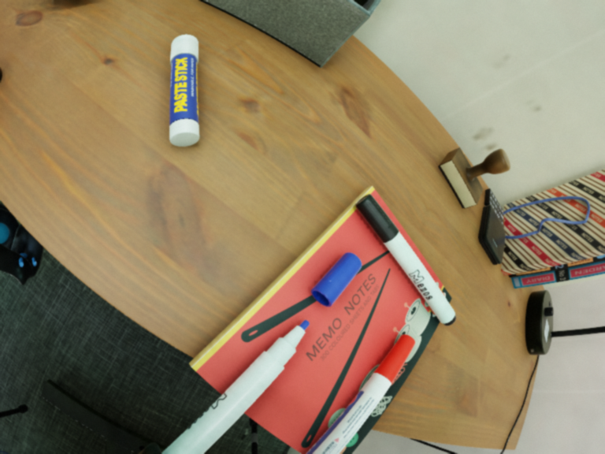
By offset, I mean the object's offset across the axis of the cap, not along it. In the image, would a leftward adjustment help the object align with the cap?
Yes
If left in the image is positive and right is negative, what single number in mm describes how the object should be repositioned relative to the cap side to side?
+3.1 mm
